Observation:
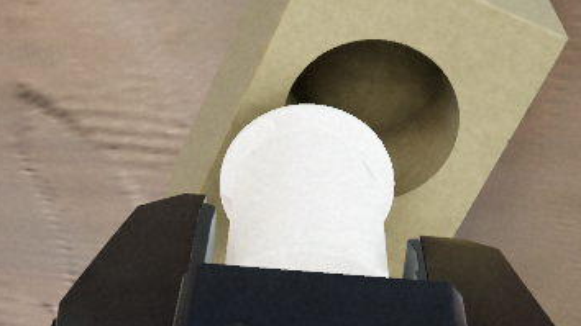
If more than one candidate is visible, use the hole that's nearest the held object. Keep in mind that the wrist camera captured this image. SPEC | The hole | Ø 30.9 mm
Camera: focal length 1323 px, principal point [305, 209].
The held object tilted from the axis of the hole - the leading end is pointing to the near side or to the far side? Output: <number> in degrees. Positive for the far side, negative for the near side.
0

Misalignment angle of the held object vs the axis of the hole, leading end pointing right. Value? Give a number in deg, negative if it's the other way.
1

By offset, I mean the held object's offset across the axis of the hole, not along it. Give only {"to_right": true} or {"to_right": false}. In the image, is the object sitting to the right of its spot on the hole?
{"to_right": false}

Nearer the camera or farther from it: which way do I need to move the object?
Nearer the camera.

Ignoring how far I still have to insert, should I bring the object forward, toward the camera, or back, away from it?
I should bring it forward.

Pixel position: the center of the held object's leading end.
[307, 182]

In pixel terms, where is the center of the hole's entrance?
[371, 122]

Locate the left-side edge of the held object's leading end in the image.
[220, 188]

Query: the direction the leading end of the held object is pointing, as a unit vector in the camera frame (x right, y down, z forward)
[0.00, -0.47, 0.88]

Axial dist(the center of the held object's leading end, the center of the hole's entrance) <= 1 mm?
No

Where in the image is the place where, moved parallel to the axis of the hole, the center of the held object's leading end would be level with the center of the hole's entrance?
[306, 171]
